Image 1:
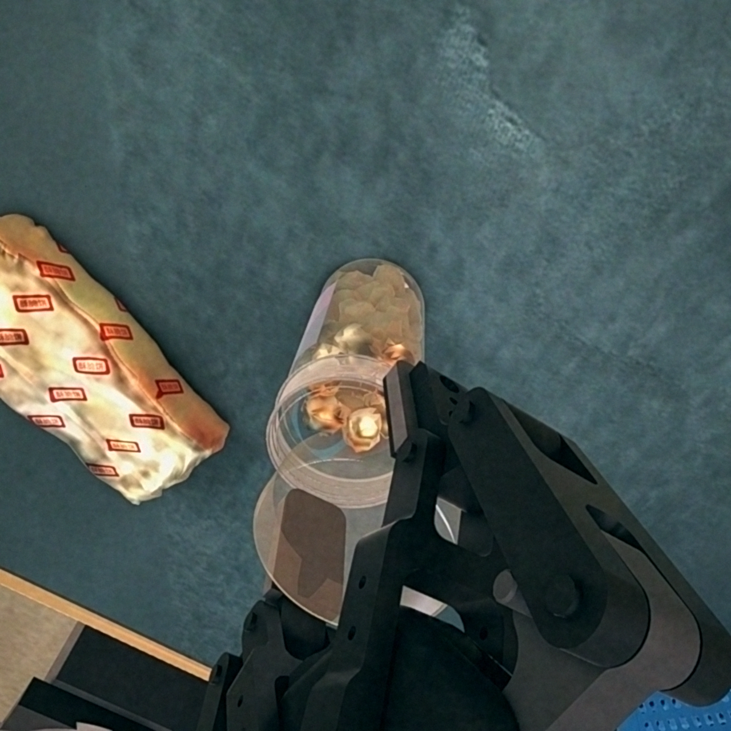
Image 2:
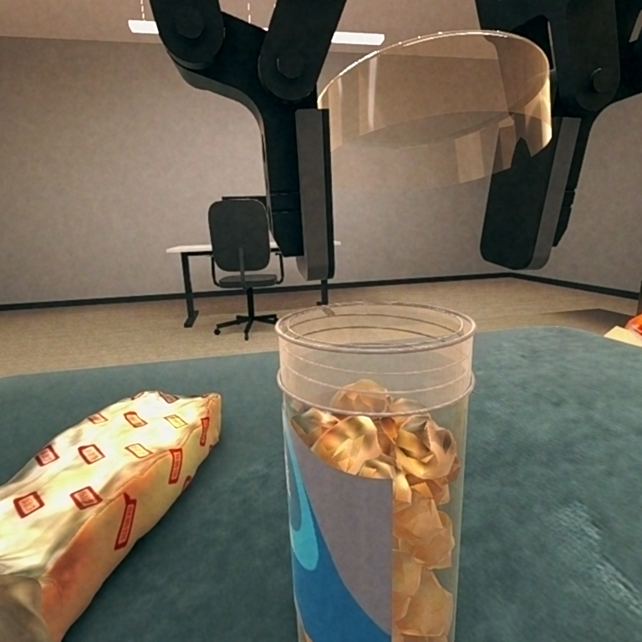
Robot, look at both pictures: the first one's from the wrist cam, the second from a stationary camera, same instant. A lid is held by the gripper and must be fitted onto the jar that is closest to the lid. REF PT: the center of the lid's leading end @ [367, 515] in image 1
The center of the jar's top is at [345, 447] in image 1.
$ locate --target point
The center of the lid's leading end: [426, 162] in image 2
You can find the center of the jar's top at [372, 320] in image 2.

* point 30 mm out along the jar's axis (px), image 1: [334, 509]
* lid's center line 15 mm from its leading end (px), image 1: [353, 551]
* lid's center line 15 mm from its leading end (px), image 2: [423, 101]
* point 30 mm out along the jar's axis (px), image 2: [371, 209]
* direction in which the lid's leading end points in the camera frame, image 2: [0.07, 1.00, 0.06]
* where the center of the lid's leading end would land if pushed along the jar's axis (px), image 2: [422, 319]
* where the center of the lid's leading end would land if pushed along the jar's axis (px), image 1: [377, 428]

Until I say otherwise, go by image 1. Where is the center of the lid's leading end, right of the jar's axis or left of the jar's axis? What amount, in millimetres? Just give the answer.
right, 9.5 mm

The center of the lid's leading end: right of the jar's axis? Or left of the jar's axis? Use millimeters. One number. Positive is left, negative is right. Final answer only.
-9.5

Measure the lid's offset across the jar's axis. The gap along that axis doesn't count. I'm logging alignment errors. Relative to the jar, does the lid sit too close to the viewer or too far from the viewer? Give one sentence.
It sits too close to the viewer.

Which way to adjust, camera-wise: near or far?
Far.

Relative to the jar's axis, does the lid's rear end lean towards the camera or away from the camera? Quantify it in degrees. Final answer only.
towards, 5 degrees

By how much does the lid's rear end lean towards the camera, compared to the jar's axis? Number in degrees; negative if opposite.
5

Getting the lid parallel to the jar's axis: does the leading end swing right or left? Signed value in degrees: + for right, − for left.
-9

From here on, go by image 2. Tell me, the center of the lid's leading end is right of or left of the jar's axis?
right

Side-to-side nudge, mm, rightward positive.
-13.6 mm
